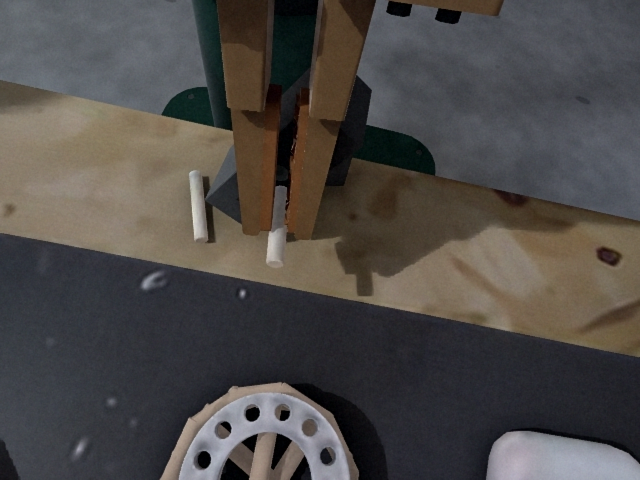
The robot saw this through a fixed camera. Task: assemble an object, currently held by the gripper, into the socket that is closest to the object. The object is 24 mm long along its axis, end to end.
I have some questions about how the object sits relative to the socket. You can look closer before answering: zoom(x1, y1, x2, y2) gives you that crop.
zoom(200, 140, 360, 300)
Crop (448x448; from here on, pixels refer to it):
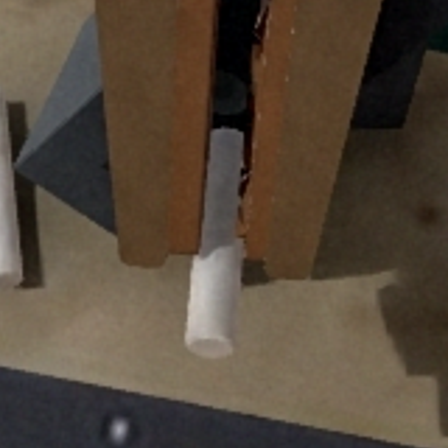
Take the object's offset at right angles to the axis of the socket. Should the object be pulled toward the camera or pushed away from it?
pulled
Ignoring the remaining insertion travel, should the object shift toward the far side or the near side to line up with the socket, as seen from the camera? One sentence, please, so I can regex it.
It should shift toward the near side.
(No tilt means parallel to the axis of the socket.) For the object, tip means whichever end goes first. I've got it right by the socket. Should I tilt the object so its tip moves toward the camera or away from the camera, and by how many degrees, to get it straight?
Tip away from the camera, 7°
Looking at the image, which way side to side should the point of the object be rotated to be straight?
Right
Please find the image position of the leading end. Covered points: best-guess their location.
(227, 139)
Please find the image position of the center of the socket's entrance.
(220, 92)
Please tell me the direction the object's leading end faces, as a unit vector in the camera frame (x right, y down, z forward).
[0.02, -0.88, 0.48]
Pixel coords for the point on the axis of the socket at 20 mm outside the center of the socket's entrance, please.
(169, 239)
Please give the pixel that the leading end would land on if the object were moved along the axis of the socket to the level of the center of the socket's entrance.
(233, 119)
